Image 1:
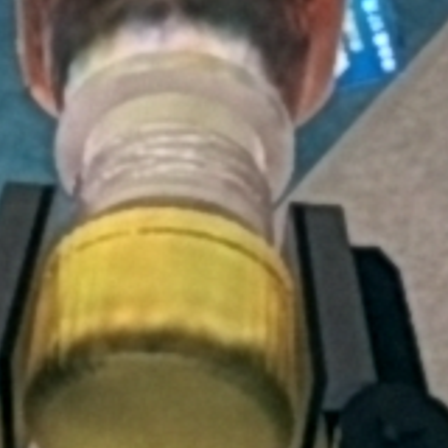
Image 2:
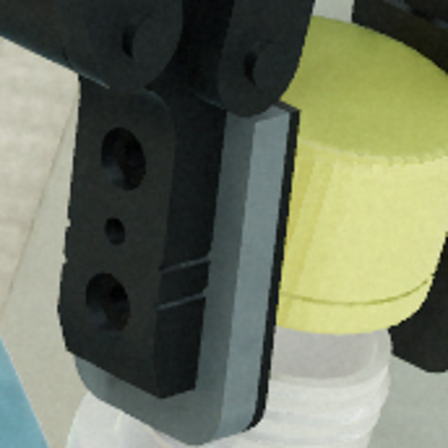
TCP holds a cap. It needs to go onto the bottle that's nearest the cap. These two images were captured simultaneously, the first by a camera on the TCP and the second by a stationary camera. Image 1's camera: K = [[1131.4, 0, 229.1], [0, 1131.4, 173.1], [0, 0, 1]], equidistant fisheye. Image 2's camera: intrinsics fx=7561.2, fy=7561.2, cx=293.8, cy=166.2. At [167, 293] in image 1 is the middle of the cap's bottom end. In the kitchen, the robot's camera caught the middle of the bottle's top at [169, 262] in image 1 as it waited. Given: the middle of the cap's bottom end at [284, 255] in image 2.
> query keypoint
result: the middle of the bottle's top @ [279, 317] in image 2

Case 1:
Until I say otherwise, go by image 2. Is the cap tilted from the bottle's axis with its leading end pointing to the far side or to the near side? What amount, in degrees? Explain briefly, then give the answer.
If it were straight, the cap would be seen about 60° from end-on
It's seen about 60° from end-on
Its tail end leans 60 - 60 = 0°
=> 0°
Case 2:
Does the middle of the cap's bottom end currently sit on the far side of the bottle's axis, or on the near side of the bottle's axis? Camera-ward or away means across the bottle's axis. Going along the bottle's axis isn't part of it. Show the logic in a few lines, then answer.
Image 2: leading end at [284, 255], bottle at [279, 317]
Image 1: leading end at [167, 293], bottle at [169, 262]
Let g be the gap along the axis, d the offset away from image 2's camera, and s the offset to the right in image 2
s ≈ -1.7 mm
In image 2 it looks 6.3 mm out along the axis: 0.86 g + 0.51 d = 6.3
In image 1 it looks 3.8 mm out along the axis: 0.76 g - 0.37 d + 0.53 s = 3.8
Solving: g = 6.7 mm, d = 1.1 mm
=> Far side
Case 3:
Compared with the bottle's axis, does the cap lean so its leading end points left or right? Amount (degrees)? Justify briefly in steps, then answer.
Leading end at [284, 255]
20 mm back along its center line: [334, 94]
If it were straight, that would be at [341, 98]
The difference has a component of 8.3 px left
At about 9.68 px/mm, that's 8.3 / 9.68 = 0.9 mm
Its tail end leans asin(0.9 / 20) = 3° that way, so its leading end points right
=> Right, 3°
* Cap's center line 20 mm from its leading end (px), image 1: [158, 428]
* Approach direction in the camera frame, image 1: [0.00, -0.70, 0.71]
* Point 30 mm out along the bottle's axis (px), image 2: [365, 82]
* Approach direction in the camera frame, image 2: [-0.30, 0.82, 0.50]
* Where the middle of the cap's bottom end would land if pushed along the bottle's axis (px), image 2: [265, 307]
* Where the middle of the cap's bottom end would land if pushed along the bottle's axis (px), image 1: [169, 252]
